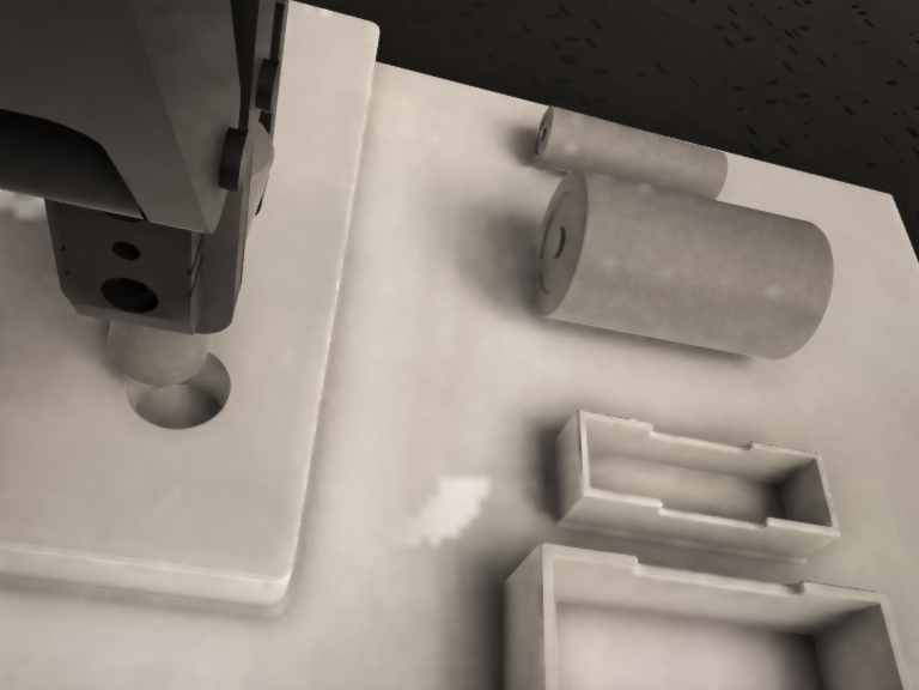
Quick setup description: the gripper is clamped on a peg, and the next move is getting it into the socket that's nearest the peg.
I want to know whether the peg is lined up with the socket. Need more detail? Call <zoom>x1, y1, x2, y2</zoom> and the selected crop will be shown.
<zoom>40, 230, 270, 460</zoom>
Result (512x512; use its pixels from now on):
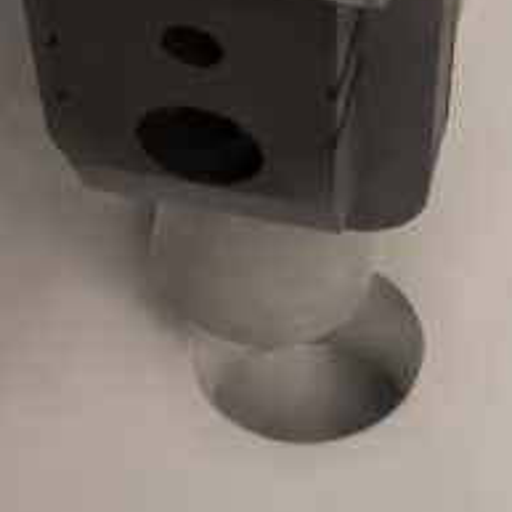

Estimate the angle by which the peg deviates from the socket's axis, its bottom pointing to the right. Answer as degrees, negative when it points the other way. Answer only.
-9

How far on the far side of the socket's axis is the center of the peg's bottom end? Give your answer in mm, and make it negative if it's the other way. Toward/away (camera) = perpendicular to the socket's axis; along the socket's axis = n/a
6.4

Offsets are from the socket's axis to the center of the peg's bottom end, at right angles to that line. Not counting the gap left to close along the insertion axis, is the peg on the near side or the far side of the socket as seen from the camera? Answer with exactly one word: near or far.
far
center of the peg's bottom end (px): [263, 259]
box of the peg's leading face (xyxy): [150, 174, 370, 350]
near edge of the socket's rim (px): [312, 441]
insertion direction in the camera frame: [-0.27, 0.56, 0.78]
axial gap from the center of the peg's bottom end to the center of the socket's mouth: 2.1 mm
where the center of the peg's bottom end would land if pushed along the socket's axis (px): [264, 275]
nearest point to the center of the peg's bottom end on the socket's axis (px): [309, 329]
